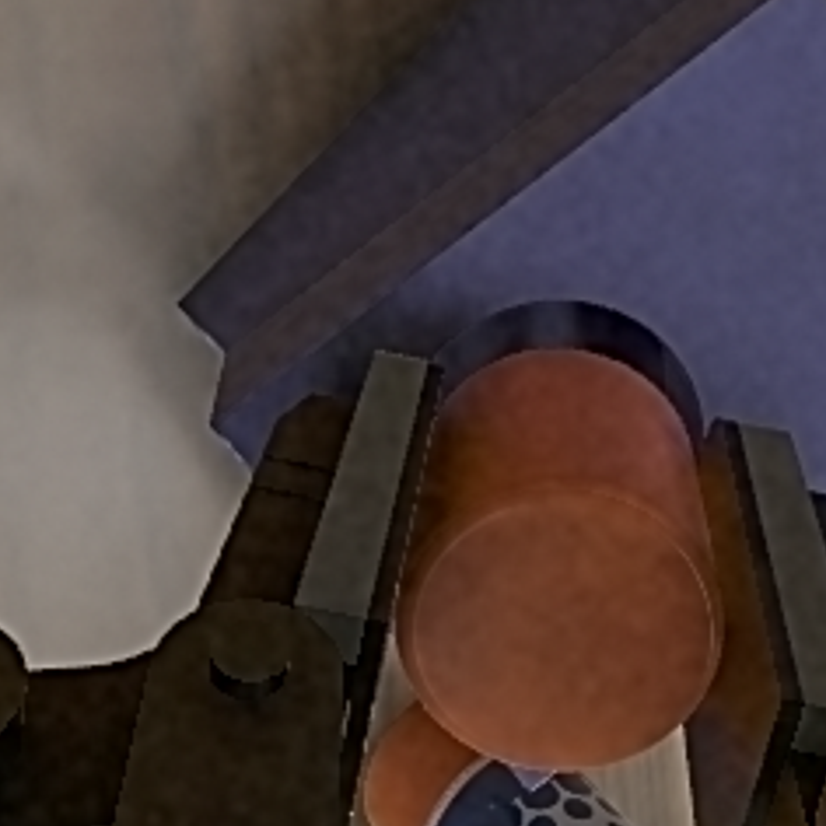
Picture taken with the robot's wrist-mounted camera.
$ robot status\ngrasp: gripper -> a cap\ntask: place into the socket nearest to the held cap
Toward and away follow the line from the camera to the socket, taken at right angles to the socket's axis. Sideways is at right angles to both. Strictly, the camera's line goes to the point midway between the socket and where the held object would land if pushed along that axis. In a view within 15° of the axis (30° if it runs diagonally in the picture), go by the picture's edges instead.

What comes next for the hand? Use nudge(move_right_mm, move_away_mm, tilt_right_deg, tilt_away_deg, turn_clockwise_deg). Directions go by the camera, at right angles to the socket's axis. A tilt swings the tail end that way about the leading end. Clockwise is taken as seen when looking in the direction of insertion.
nudge(0.3, -0.3, 11, -1, 0)
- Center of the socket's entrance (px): x=551, y=452
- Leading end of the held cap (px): x=557, y=474
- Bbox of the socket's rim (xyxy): [394, 299, 703, 600]
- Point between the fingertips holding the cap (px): x=560, y=513
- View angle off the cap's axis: 31°
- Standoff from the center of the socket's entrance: 4.2 mm
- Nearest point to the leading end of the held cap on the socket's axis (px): x=558, y=470
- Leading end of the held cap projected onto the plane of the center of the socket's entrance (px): x=550, y=455
